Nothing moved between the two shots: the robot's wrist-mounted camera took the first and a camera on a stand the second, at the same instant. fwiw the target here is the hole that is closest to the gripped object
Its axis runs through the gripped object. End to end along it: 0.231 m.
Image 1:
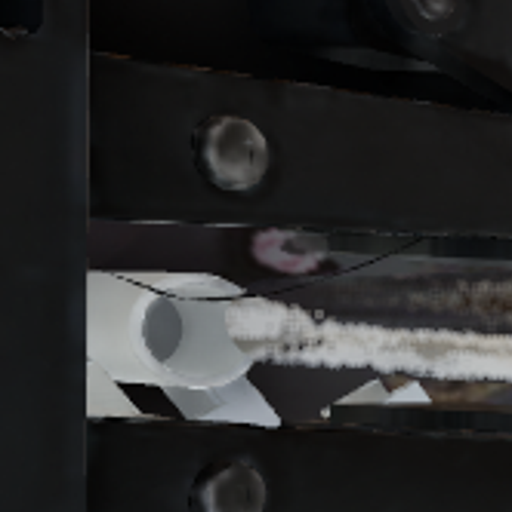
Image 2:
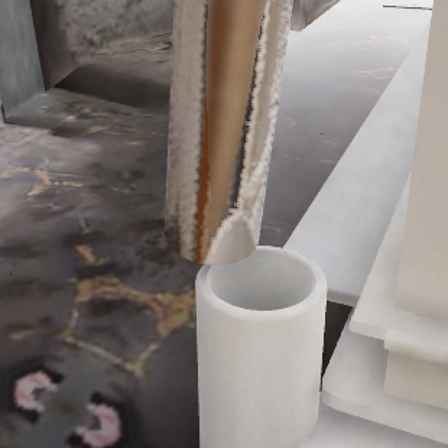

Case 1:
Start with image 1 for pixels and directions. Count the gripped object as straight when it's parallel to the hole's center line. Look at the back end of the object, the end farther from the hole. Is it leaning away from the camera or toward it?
Toward it
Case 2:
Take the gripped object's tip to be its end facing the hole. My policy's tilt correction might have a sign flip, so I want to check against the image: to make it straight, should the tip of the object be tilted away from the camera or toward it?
The tip should be tilted toward the camera.
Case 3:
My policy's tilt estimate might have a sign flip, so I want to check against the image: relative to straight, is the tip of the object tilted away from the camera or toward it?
The tip is tilted away from the camera.
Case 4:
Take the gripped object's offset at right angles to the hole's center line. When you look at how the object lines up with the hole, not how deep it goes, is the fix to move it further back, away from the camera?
No
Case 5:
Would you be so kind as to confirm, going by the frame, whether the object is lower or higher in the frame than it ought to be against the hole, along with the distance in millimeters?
Higher, 2.4 mm
